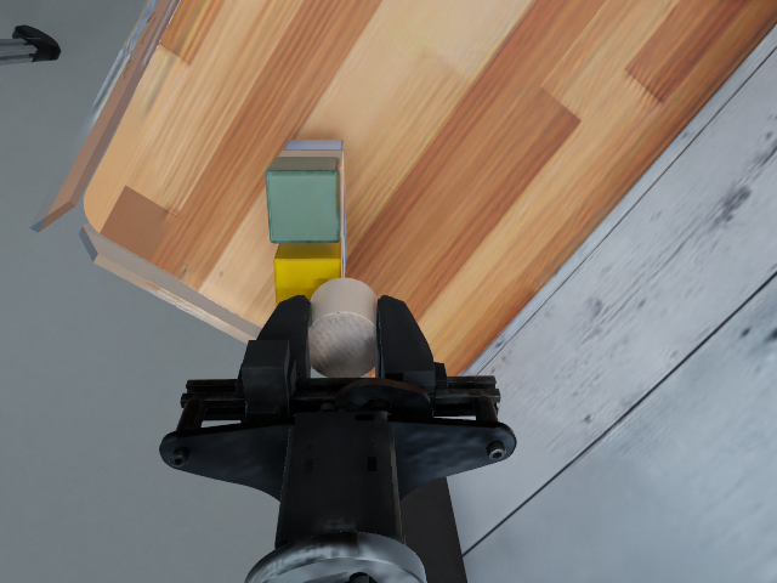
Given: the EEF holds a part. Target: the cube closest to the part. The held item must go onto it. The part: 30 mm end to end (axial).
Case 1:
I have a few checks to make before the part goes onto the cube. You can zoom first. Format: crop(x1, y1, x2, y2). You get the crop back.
crop(220, 150, 470, 400)
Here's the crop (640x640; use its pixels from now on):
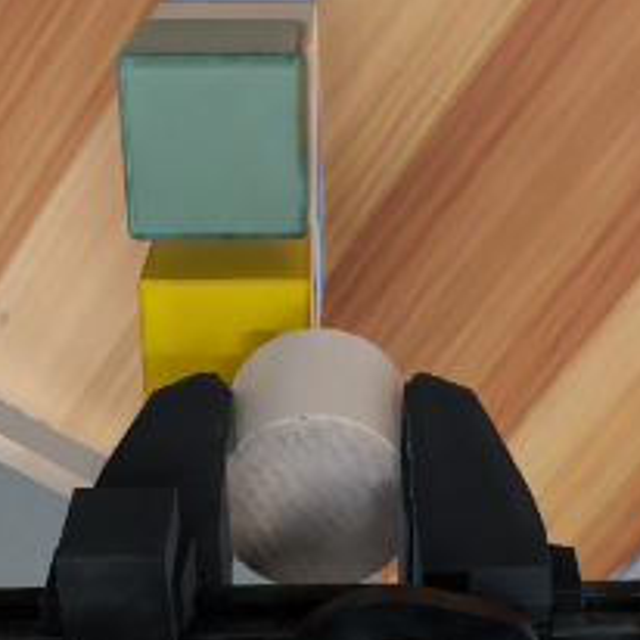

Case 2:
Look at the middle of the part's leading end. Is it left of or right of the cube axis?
Right

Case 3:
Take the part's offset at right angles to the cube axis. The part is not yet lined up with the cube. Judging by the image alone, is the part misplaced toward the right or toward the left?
Toward the right

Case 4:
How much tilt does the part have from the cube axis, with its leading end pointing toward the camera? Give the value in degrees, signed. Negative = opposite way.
0.0

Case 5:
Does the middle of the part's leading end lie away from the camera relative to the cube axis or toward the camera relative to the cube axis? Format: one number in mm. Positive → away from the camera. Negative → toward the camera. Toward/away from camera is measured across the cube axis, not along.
0.8
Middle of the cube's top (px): (225, 359)
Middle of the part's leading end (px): (319, 409)
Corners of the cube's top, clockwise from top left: (135, 279), (310, 281), (311, 434), (144, 433)
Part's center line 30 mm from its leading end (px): (316, 506)
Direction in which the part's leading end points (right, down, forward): [-0.06, -0.43, 0.90]
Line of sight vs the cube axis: 25.4 degrees
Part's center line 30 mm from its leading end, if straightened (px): (315, 506)
